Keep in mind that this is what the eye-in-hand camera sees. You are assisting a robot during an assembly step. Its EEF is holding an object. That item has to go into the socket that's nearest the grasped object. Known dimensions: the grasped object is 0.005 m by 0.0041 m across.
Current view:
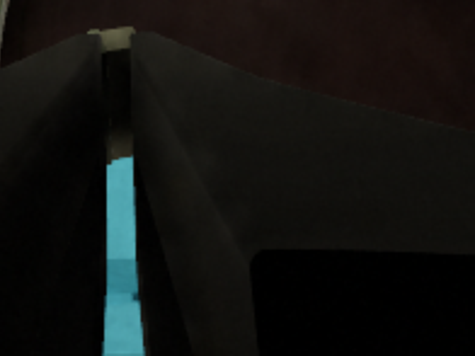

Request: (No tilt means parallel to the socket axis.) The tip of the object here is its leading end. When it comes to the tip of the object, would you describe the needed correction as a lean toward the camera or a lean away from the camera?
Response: Toward

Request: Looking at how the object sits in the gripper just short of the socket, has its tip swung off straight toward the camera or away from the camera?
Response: Its tip has swung 2° away from the camera.

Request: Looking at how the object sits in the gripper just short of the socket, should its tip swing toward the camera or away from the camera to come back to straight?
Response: Its tip should swing 2° toward the camera.

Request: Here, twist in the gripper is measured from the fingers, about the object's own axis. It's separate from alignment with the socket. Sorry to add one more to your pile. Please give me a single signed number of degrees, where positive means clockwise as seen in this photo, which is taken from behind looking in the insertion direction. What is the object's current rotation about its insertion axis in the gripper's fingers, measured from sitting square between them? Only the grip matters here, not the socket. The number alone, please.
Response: -12

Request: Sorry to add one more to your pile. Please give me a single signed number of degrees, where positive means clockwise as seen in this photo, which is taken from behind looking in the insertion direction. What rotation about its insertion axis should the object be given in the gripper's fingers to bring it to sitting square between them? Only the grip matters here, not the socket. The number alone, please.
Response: 12

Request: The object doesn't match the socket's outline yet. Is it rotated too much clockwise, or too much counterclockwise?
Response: It's rotated too much counterclockwise.

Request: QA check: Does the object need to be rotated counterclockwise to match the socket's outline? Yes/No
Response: No

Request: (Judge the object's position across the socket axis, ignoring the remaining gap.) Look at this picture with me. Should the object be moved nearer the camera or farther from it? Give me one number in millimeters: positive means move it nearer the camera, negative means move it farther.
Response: -1.5 mm
